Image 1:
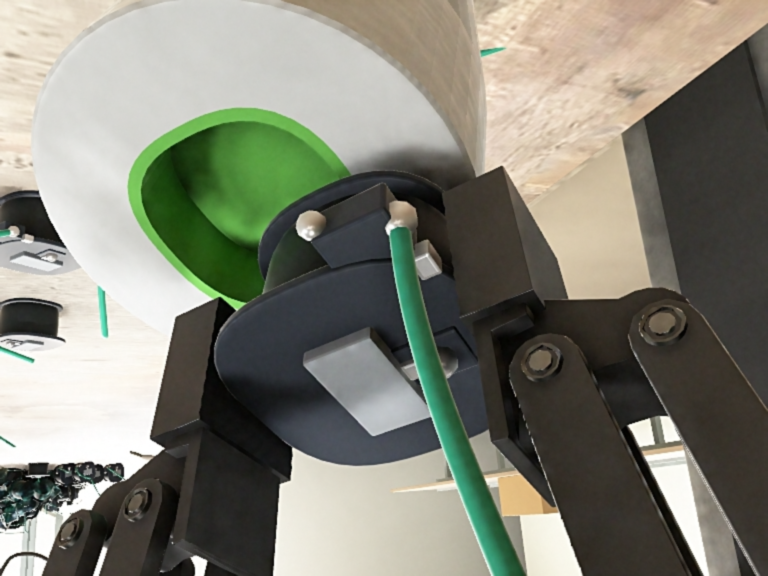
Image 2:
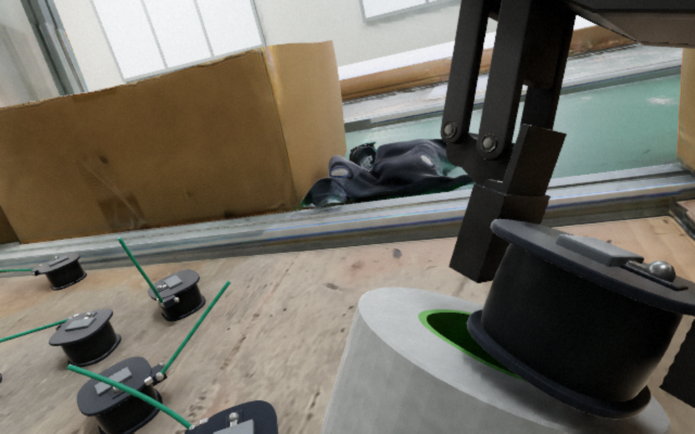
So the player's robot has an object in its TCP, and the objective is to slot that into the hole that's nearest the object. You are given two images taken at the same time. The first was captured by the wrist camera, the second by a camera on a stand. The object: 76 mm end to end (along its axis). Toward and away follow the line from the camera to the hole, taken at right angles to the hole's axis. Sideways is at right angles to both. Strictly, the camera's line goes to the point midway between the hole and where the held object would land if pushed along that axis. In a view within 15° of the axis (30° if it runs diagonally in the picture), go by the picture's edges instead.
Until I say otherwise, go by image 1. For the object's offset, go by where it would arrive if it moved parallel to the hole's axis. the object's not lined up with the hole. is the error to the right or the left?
to the right

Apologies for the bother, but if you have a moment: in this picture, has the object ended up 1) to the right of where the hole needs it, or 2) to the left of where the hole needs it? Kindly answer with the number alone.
1

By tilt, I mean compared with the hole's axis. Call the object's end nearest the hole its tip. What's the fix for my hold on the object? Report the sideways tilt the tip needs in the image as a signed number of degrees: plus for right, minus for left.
7°

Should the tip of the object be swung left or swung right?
It should be swung right.
